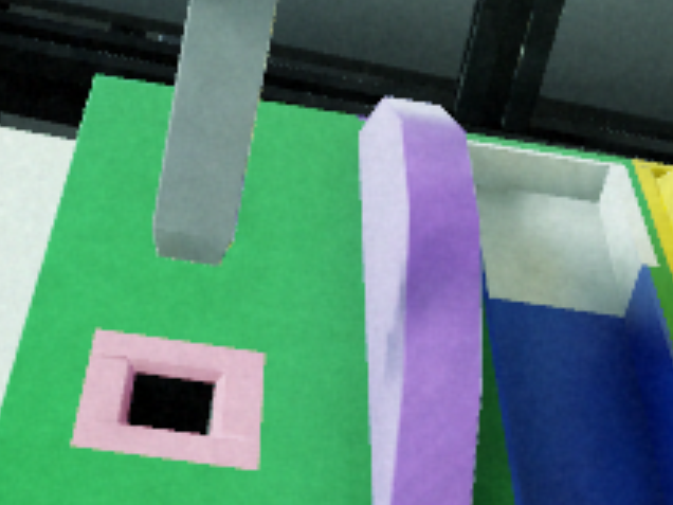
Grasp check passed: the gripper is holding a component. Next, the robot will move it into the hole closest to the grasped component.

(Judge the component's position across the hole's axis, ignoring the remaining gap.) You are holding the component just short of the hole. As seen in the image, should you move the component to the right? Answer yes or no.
Yes

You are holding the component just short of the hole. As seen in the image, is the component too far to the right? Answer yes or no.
No

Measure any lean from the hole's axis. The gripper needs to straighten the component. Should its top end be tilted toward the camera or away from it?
toward

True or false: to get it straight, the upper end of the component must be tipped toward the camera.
True

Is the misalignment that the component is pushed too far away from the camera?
No

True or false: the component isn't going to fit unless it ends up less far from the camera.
False
